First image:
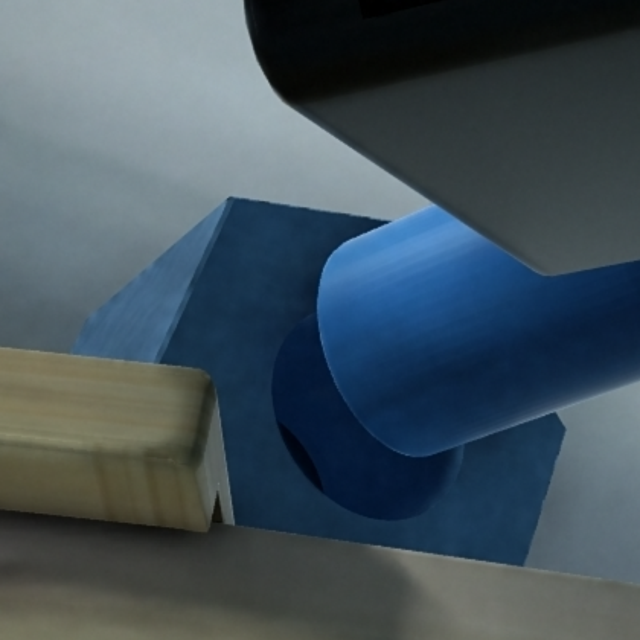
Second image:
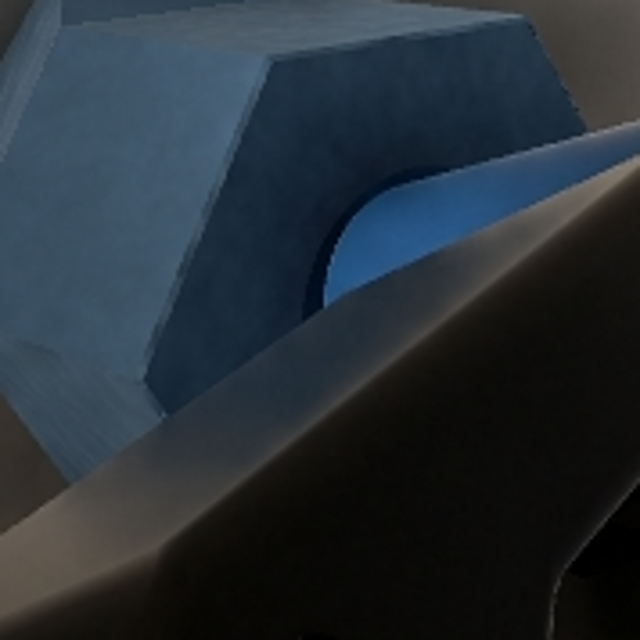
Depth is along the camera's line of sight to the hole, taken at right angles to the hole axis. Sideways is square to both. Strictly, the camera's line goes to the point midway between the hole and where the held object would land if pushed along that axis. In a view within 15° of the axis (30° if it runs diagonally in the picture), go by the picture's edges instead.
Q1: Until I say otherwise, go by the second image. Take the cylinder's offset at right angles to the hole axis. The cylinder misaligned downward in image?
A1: Yes
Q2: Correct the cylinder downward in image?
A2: No
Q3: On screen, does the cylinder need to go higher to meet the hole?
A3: Yes
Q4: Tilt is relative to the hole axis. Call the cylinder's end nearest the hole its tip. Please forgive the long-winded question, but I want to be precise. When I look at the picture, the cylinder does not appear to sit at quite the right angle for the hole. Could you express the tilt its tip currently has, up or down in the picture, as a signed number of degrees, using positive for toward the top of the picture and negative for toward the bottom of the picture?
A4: -19°
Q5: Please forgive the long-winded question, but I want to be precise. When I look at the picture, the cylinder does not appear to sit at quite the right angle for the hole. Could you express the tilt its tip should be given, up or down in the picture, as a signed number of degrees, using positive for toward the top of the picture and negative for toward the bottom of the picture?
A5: +19°
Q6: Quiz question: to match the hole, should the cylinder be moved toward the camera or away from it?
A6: Away from it
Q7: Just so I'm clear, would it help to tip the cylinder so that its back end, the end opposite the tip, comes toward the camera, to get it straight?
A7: Yes
